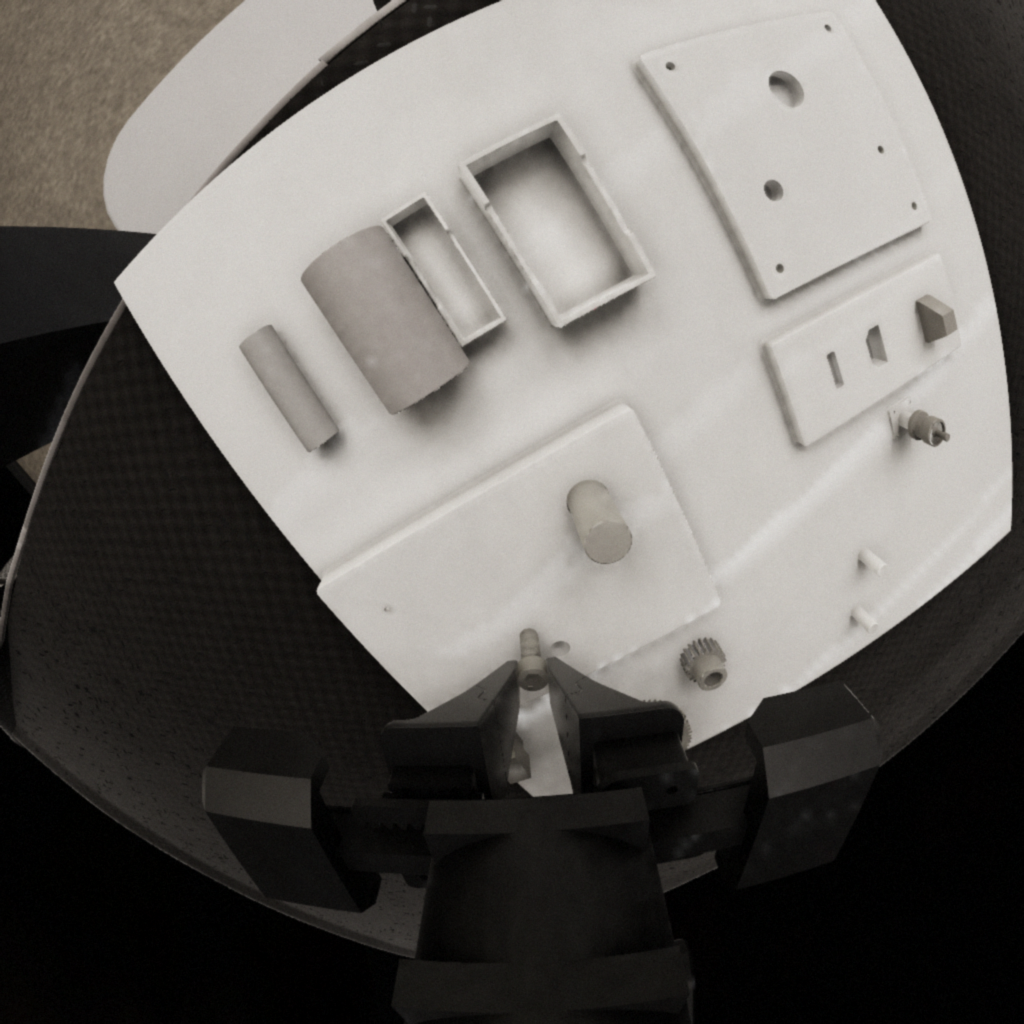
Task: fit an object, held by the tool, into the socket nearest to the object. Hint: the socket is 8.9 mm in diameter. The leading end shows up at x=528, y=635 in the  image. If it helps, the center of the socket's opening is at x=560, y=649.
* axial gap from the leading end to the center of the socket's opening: 1.5 mm
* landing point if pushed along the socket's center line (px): x=528, y=633
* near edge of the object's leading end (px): x=527, y=628
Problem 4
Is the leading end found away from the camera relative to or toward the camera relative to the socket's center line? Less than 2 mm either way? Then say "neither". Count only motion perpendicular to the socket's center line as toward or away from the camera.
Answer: toward
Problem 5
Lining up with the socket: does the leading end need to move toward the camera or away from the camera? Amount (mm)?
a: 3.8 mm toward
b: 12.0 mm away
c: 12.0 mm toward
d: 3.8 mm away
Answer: b
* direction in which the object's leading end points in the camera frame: [-0.04, -0.42, 0.91]
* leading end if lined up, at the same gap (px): x=560, y=651
